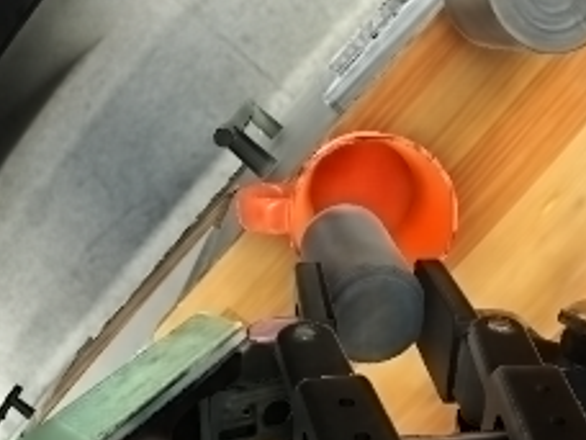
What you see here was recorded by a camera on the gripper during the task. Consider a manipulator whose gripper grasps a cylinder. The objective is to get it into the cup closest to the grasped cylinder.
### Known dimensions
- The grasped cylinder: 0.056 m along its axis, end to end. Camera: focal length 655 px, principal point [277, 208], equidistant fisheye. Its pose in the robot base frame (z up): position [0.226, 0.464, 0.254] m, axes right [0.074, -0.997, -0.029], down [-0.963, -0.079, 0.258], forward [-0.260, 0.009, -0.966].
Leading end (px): [344, 245]
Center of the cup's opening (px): [374, 219]
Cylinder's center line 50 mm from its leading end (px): [372, 312]
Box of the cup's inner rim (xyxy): [293, 139, 452, 294]
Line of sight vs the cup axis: 17.2 degrees
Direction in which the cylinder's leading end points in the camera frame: [-0.05, -0.28, 0.96]

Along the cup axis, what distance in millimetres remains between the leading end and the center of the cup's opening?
Hard to tell from this far: about 0 to 15 mm. A closer look would help.
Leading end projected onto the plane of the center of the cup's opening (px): [341, 235]

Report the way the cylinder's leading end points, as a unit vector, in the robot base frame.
[0.02, 0.08, -1.00]

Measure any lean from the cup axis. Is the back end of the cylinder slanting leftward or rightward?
It slants rightward.

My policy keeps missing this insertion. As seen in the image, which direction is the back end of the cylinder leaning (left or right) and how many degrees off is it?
Right, 3.8 degrees

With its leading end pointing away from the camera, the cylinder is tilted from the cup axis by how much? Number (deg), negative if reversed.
-2.8

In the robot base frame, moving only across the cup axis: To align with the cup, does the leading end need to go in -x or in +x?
+x

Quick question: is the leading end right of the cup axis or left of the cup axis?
Left

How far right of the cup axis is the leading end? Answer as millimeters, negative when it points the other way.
-12.1

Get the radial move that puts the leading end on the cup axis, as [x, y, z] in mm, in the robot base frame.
[6.4, -10.4, 0.0]
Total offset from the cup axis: 12.2 mm
